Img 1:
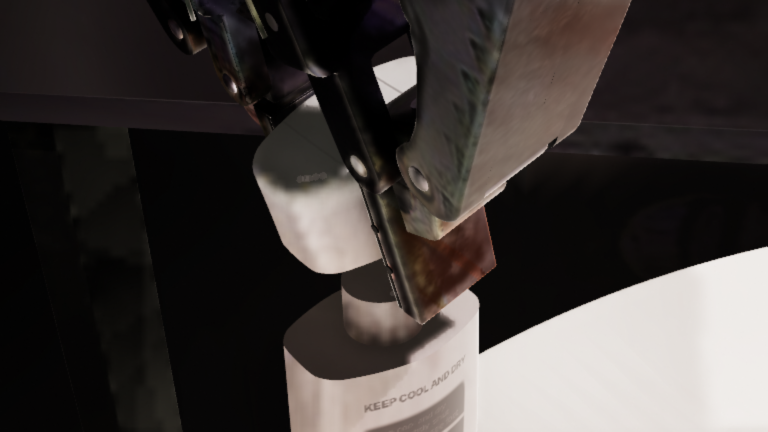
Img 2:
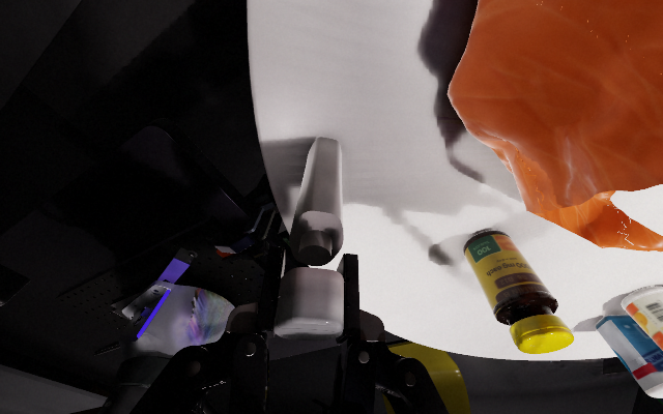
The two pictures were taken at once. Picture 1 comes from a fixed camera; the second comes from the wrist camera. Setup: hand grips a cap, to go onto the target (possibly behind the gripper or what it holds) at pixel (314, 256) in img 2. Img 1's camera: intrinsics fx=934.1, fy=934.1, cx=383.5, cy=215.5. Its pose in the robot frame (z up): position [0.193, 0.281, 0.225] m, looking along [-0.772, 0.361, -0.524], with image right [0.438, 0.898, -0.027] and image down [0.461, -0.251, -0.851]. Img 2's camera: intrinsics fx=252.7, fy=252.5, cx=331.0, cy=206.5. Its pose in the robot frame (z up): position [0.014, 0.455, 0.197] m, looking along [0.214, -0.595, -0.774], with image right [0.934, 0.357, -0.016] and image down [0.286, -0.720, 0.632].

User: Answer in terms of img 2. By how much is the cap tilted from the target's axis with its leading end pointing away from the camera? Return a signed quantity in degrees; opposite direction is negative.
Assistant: -15
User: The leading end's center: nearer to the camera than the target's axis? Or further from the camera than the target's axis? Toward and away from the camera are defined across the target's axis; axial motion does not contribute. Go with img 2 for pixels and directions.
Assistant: Nearer
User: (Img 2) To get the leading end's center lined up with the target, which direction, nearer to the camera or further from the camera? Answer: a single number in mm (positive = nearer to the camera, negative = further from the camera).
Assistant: -2
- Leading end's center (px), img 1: (384, 198)
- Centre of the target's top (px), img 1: (382, 277)
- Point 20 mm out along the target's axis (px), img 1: (379, 198)
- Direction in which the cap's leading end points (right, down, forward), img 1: [0.22, 0.72, 0.66]
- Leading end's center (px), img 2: (311, 285)
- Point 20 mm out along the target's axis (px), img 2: (312, 289)
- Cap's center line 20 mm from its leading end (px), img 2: (308, 330)
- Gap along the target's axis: 19 mm
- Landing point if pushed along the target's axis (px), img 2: (314, 254)
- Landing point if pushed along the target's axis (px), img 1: (386, 273)
